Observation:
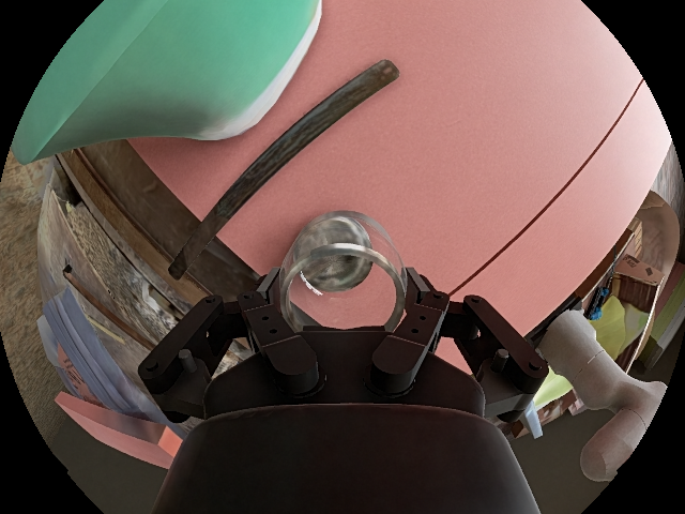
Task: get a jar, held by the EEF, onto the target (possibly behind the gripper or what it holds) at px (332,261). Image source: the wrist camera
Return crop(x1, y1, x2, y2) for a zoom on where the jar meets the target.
crop(230, 170, 410, 350)
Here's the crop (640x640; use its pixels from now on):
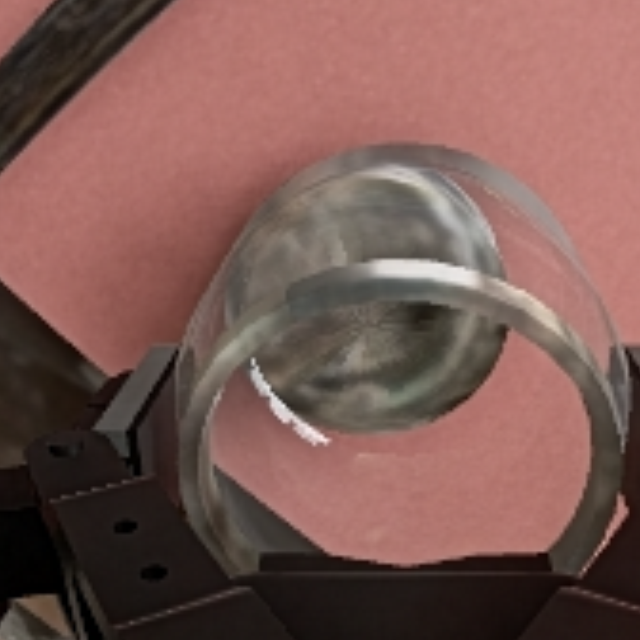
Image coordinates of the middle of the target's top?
[365, 325]
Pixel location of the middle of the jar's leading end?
[404, 317]
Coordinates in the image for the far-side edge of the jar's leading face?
[400, 461]
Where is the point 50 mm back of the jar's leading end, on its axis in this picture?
[400, 443]
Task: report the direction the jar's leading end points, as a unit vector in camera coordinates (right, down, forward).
[0.01, -0.38, 0.92]
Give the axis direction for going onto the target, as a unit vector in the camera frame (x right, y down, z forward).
[-0.01, -0.43, 0.90]
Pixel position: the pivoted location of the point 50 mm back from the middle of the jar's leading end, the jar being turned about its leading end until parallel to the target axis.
[409, 457]
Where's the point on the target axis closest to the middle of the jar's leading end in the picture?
[363, 366]
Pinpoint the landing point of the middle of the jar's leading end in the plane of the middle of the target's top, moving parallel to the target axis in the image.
[402, 279]
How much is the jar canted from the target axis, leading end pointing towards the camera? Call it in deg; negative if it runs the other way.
-3
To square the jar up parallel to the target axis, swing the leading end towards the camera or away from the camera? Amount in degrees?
Towards, 3°
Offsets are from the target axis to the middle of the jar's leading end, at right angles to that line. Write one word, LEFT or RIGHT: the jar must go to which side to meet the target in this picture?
LEFT
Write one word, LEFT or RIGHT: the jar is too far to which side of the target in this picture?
RIGHT
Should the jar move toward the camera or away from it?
away
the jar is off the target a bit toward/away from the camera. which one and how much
toward, 11.9 mm
